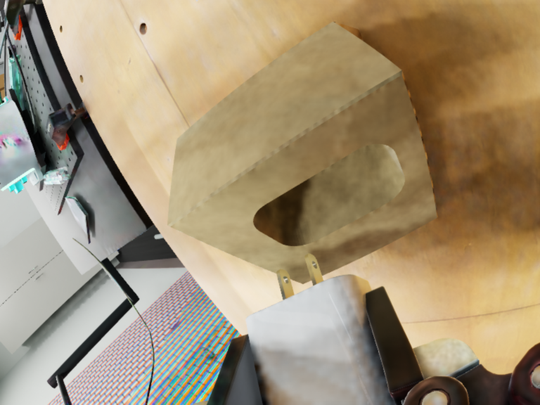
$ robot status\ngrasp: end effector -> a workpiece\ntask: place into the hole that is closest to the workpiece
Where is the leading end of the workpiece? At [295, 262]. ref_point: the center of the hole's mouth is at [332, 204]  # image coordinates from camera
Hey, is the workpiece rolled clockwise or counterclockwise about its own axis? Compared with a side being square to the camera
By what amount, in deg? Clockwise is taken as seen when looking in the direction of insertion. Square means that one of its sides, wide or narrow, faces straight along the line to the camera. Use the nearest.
28.3° counterclockwise
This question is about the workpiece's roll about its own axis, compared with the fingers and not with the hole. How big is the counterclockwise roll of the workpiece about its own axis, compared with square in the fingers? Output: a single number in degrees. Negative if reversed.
12.5
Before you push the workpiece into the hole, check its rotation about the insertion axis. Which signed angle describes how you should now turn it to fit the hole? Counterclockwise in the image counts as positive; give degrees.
-3.5°
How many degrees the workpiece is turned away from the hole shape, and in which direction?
3.5° counterclockwise
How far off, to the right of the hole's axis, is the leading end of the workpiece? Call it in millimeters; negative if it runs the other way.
-16.7
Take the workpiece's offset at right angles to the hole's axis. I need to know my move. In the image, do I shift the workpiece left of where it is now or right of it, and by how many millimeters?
Right of it, 16.7 mm
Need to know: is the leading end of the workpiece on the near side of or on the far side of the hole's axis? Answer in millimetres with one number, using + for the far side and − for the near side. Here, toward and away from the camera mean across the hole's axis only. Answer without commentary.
26.9
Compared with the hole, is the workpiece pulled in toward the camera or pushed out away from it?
Pushed out
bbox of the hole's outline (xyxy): [253, 144, 404, 245]
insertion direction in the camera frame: [-0.17, -0.77, 0.62]
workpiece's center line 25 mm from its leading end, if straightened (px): [311, 328]
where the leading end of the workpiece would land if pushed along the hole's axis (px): [294, 259]
